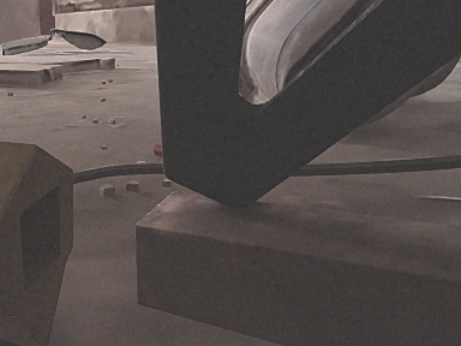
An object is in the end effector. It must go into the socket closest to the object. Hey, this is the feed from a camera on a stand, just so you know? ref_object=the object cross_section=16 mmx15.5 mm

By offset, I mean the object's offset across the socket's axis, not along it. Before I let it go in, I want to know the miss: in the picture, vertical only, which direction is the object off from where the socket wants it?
Up

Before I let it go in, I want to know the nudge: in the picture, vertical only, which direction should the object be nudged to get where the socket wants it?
Down

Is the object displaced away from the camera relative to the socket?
Yes

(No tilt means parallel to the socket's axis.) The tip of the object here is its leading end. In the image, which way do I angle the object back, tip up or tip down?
Tip down

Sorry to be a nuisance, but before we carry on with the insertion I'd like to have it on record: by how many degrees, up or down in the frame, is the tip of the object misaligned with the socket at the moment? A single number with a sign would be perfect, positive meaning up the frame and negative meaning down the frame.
+2°

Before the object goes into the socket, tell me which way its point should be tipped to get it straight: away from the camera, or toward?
Toward

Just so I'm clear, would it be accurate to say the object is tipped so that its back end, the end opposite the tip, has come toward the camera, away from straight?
Yes

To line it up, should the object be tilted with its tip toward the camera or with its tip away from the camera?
Tilt it 11° with its tip toward the camera.
